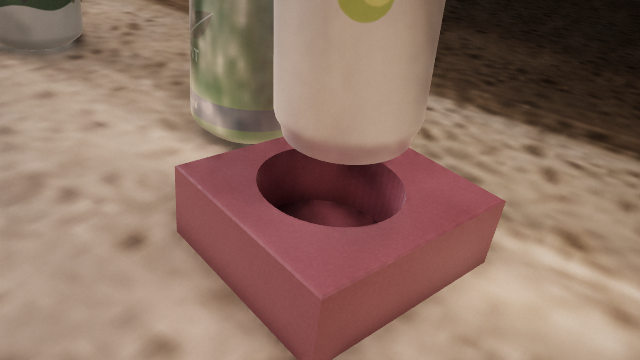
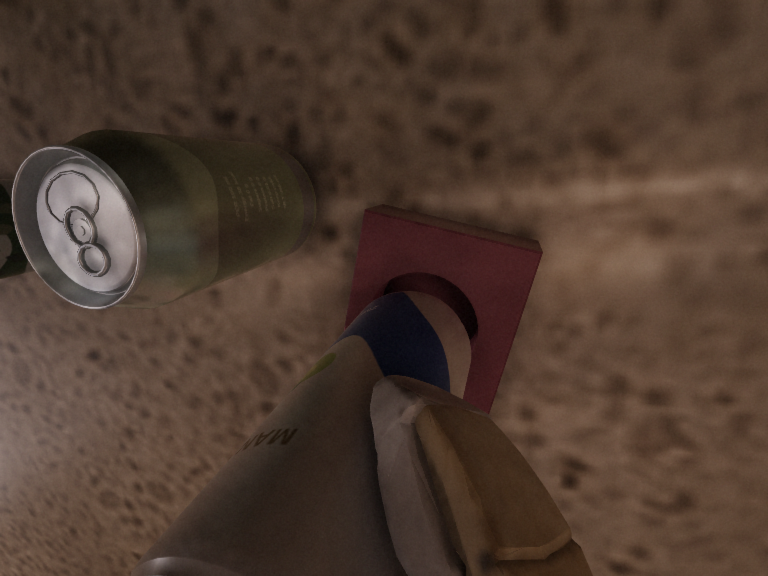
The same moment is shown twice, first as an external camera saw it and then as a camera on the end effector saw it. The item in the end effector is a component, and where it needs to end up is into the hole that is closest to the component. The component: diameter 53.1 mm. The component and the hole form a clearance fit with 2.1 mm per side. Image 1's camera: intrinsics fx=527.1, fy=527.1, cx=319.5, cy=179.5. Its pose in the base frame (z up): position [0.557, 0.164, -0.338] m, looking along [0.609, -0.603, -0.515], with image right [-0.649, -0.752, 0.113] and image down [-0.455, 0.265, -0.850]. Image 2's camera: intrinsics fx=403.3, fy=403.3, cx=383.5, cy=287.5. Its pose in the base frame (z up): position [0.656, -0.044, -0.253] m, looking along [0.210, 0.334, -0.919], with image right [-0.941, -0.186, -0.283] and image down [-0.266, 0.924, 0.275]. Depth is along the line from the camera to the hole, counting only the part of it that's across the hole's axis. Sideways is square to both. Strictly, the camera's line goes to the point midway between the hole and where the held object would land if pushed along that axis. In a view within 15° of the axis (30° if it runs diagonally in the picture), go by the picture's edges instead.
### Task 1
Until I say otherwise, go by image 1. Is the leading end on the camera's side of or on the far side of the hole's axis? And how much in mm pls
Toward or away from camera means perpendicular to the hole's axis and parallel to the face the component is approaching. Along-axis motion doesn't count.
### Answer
Far side, 1.4 mm
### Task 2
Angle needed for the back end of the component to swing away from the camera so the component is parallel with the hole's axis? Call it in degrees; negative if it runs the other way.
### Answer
+3
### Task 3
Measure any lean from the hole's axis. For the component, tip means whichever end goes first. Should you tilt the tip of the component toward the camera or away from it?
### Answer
toward
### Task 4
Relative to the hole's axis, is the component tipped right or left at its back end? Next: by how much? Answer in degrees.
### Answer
Left, 3 degrees
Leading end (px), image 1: (346, 131)
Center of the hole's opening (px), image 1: (331, 182)
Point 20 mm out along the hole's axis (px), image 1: (338, 135)
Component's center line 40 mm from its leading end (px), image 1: (356, 22)
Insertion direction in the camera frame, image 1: [-0.11, 0.85, 0.51]
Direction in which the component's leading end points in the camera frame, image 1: [-0.05, 0.83, 0.55]
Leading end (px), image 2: (415, 338)
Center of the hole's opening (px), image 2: (420, 326)
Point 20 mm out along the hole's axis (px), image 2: (411, 342)
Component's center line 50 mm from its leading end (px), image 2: (381, 403)
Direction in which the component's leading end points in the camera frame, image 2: [0.30, -0.34, 0.89]
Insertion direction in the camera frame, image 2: [0.28, -0.28, 0.92]
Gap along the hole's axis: 21.3 mm
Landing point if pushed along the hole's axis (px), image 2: (423, 322)
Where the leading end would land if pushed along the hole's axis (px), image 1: (339, 181)
